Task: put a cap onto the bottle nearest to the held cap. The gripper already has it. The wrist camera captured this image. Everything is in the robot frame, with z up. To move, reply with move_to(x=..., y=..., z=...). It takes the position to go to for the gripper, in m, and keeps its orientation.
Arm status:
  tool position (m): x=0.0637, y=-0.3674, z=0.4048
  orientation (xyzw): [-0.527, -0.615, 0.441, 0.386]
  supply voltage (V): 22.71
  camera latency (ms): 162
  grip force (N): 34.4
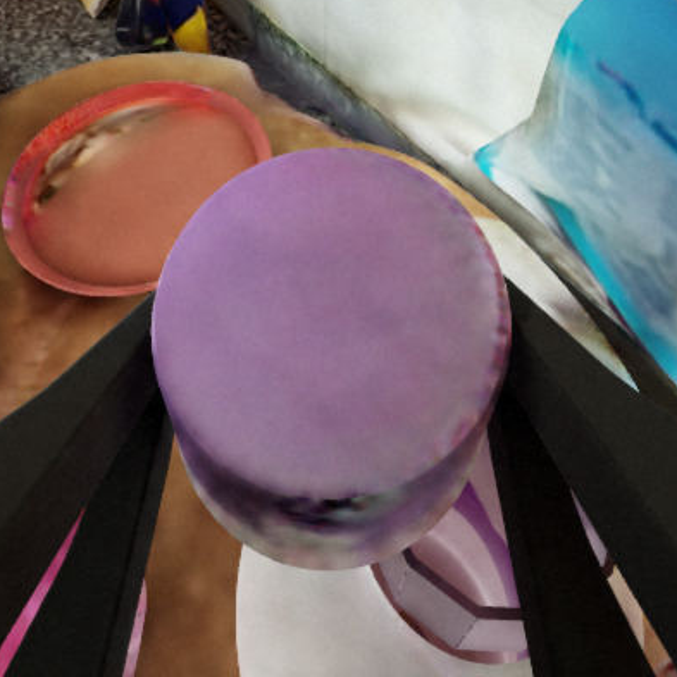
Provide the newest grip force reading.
34.4 N

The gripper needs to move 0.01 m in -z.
move_to(x=0.0637, y=-0.3674, z=0.3948)
